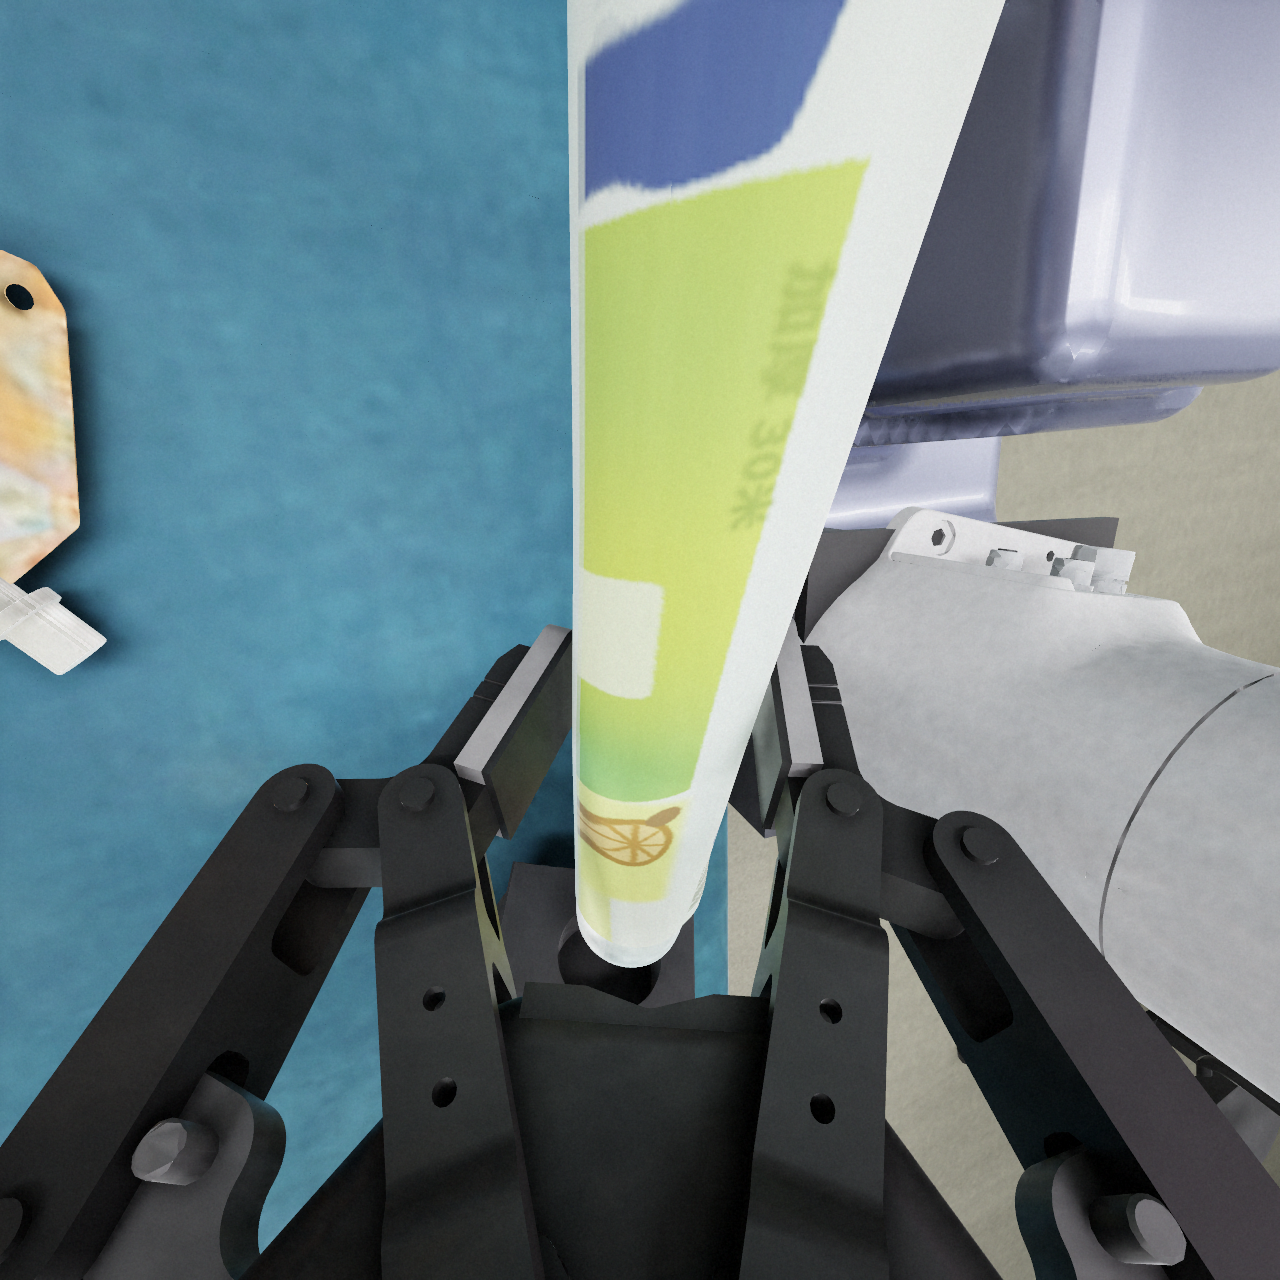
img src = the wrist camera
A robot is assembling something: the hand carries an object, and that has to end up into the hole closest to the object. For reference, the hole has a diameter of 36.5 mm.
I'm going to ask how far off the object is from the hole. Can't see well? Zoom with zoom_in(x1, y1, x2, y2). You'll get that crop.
zoom_in(350, 570, 900, 1120)
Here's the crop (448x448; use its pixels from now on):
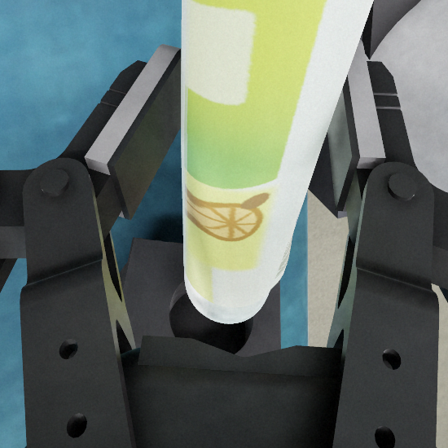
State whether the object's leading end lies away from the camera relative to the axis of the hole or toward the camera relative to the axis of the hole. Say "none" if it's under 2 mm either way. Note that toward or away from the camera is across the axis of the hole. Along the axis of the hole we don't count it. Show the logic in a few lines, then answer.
Leading end at [227, 278], hole at [212, 312]
Gap along the axis ≈ 19.5 mm
Pushed straight in, it lands at [221, 297]
Its miss has a component of 17.8 px away from the camera
Scale that way ≈ 2.38 px/mm
Offset = 17.8 / 2.38 = 7.5 mm
So: Away
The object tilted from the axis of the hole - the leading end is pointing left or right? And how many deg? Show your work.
Leading end at [227, 278]
50 mm back along its center line: [236, 222]
If it were straight, that would be at [248, 218]
The difference has a component of 10.2 px left
At about 2.94 px/mm, that's 10.2 / 2.94 = 3.5 mm
Its rear end leans asin(3.5 / 50) = 4° that way, so its leading end points right
So: Right, 4°
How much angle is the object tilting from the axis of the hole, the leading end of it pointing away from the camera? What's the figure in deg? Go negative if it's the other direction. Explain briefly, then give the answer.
If it were straight, the object would be seen about 24° from end-on
It's seen about 21° from end-on
Its rear end leans 24 - 21 = 3° toward the camera, so its leading end points away from the camera
So: 3
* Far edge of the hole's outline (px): [225, 272]
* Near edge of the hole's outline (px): [196, 357]
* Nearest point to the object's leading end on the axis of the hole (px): [218, 294]
